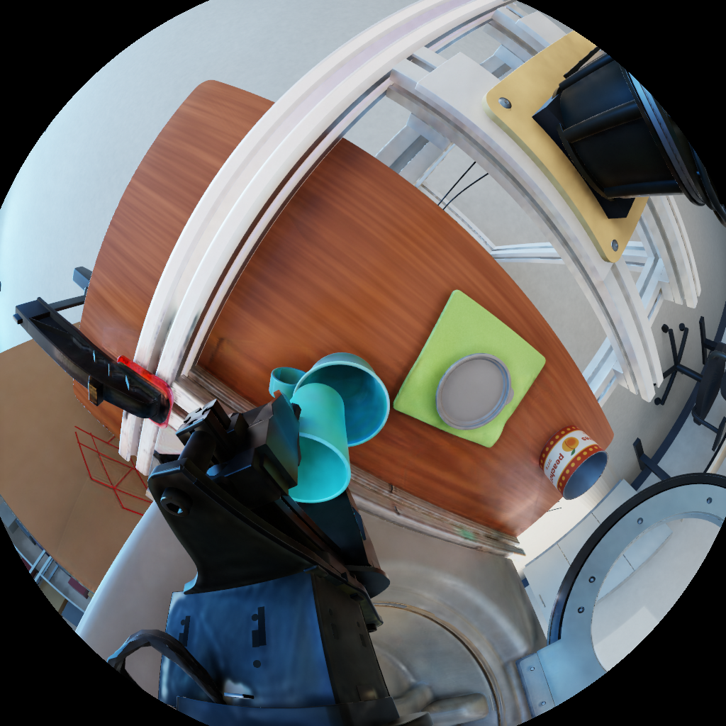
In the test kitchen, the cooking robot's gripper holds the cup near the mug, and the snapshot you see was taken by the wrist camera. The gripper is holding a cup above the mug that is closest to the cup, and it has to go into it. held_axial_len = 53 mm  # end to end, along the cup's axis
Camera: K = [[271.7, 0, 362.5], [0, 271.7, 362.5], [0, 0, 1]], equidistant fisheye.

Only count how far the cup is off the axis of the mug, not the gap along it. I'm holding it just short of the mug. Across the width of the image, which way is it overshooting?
To the left.
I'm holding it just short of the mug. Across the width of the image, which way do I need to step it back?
To the right.
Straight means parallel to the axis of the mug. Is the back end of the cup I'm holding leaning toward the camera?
No.
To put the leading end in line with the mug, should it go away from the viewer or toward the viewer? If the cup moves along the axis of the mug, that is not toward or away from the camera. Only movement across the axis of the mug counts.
Away
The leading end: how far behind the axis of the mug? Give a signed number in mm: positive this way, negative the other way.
-2
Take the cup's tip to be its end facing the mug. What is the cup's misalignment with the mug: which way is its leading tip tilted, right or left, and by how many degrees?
Right, 2 degrees
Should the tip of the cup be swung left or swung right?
It should be swung left.
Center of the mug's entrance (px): [340, 408]
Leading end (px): [318, 405]
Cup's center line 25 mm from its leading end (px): [310, 432]
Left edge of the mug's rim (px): [294, 401]
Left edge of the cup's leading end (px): [292, 401]
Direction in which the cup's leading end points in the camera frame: [0.01, -0.38, 0.92]
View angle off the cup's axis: 33°
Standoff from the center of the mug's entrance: 4 mm
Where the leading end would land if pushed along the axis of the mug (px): [318, 402]
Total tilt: 4°
